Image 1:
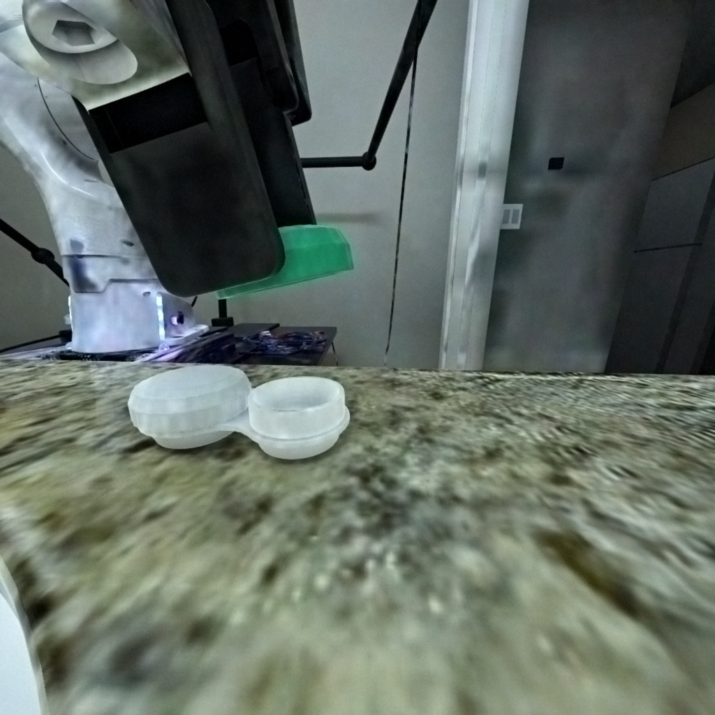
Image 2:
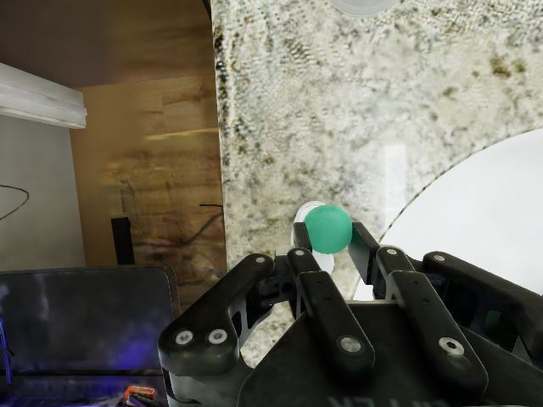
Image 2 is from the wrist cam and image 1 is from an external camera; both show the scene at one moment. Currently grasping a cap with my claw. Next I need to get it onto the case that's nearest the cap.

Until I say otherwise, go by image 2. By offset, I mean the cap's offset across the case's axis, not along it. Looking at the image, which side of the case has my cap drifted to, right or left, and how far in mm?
Right, 6.4 mm
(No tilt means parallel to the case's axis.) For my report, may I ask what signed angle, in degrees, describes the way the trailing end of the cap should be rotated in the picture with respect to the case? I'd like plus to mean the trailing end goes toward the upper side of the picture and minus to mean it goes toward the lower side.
+12.2°
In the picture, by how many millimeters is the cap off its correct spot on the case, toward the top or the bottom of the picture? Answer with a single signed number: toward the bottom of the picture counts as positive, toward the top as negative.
-1.6 mm
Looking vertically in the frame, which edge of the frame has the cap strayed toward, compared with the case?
The top edge
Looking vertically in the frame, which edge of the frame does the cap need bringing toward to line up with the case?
The bottom edge
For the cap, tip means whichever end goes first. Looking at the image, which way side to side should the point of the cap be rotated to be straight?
Right
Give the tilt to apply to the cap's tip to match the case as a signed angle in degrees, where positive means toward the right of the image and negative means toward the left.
+3.2°
